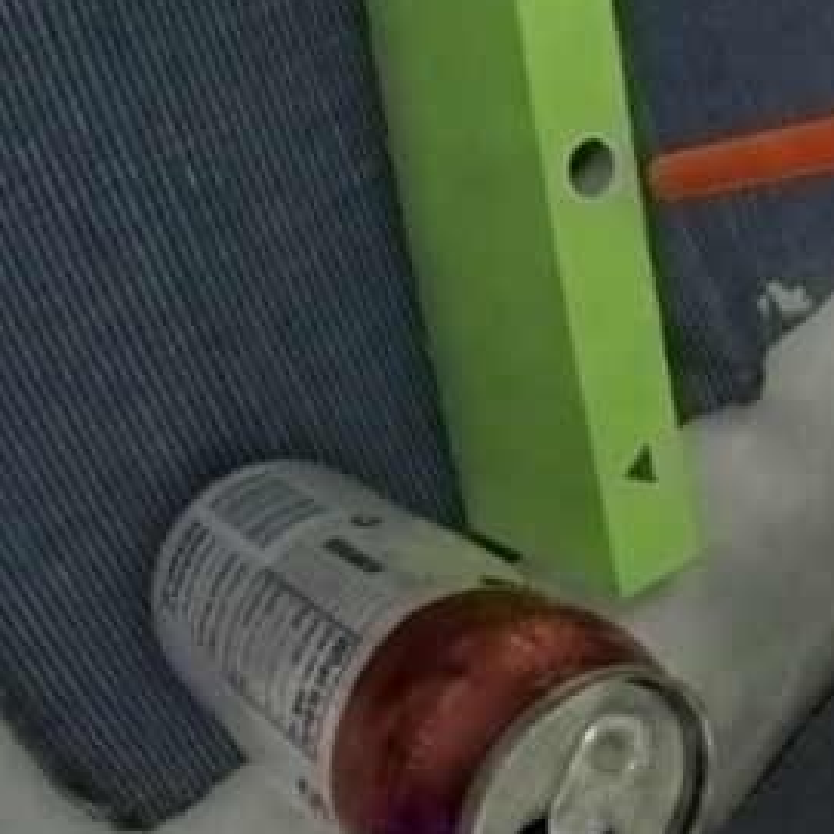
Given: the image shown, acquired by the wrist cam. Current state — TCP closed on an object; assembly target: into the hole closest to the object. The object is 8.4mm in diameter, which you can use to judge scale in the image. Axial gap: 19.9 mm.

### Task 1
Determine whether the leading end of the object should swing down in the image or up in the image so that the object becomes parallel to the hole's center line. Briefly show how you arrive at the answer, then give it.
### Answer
Leading end at (664, 177)
30 mm back along its center line: (770, 156)
If it were straight, that would be at (777, 190)
The difference has a component of 33.2 px up in the image
At about 5.54 px/mm, that's 33.2 / 5.54 = 6.0 mm
Its tail end leans asin(6.0 / 30) = 12° that way, so its leading end points down in the image
Answer: Up

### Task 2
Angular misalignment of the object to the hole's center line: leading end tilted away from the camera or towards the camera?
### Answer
Away

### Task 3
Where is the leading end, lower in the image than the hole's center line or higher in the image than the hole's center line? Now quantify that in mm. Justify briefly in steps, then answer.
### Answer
Leading end at (664, 177), hole at (592, 168)
Gap along the axis ≈ 19.9 mm
Pushed straight in, it lands at (599, 170)
Its miss has a component of 0.5 px down in the image
Scale that way ≈ 4.81 px/mm
Offset = 0.5 / 4.81 = 0.1 mm
Answer: 0.1 mm lower

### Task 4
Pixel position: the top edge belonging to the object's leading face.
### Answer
(663, 156)

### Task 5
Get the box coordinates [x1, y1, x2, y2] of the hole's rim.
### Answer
[568, 138, 615, 198]

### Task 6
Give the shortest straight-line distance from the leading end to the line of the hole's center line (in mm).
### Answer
1.9
